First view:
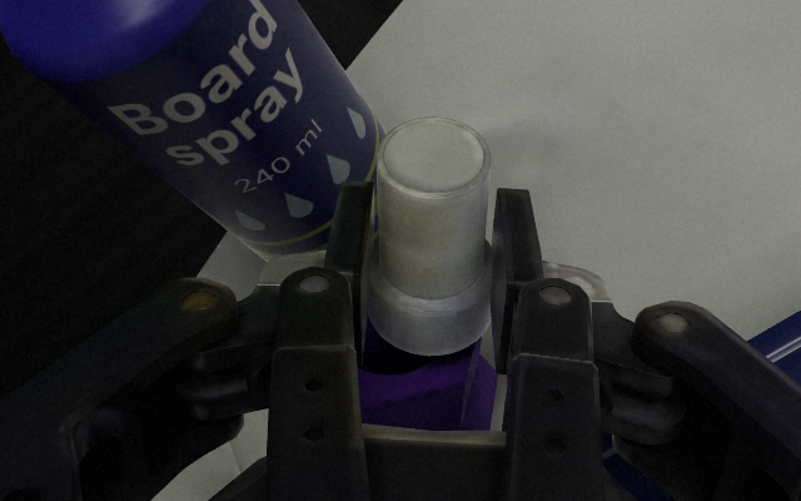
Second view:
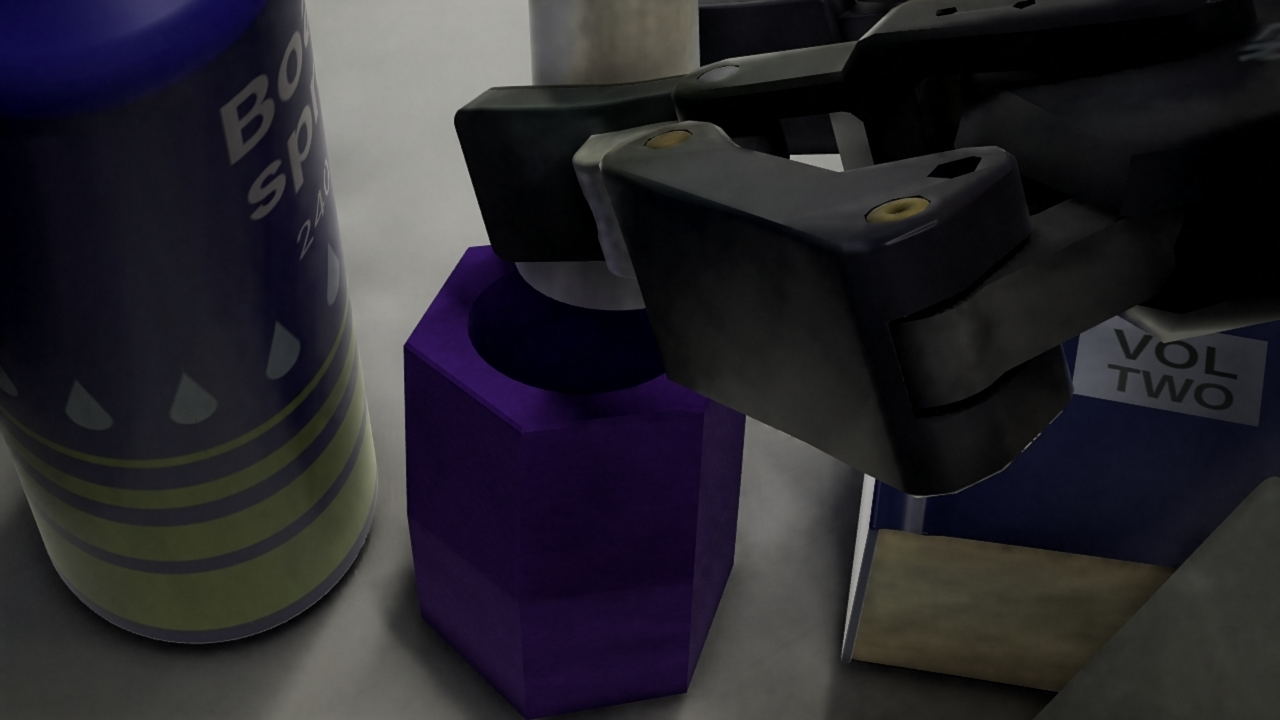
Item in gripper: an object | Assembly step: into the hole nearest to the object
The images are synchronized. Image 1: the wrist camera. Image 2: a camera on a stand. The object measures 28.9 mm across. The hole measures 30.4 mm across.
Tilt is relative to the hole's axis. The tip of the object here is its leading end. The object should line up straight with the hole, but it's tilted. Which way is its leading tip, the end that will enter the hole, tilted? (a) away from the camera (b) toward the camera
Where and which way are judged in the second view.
b

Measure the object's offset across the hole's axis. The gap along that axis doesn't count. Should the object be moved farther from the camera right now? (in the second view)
No

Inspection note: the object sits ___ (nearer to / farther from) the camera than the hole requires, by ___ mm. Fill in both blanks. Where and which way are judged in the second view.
Farther from, 8 mm

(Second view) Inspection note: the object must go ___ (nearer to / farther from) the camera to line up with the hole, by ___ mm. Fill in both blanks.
Nearer to, 8 mm

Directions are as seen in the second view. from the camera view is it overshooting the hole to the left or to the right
to the right

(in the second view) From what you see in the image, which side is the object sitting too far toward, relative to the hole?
The right

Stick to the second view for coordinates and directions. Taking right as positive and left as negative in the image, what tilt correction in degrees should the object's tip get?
-3.6°
